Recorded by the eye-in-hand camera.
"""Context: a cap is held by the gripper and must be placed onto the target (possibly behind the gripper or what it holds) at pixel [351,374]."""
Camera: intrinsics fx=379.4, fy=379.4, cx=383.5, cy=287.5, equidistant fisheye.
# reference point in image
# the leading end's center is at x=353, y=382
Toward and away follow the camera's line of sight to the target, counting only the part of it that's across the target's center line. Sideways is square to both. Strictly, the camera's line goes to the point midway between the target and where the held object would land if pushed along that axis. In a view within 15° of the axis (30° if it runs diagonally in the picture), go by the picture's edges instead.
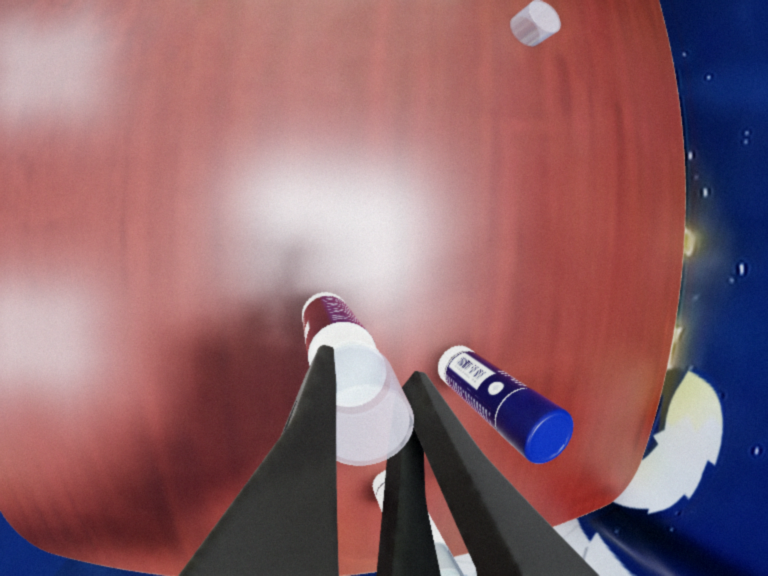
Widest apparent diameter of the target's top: 72 px
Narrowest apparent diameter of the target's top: 66 px
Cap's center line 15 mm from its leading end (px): x=360, y=408
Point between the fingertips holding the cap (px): x=366, y=371
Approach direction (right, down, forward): [-0.24, -0.14, 0.96]
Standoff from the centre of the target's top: 2.3 mm
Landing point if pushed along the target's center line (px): x=352, y=379

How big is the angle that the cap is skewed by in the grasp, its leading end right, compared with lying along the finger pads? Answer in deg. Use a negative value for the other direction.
0

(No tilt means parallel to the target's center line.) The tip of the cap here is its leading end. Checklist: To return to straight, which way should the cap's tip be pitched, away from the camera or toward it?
The tip should be pitched 5° away from the camera.

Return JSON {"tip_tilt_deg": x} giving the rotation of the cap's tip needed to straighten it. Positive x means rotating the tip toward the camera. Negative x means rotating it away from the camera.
{"tip_tilt_deg": -5}

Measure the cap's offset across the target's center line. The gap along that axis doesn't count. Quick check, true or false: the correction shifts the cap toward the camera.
True

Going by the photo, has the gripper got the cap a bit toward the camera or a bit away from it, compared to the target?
A bit away from the camera, 1.6 mm.

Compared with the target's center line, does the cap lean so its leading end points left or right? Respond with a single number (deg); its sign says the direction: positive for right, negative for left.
5

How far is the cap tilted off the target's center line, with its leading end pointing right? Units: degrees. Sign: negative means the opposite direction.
5
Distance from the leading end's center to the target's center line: 1.7 mm
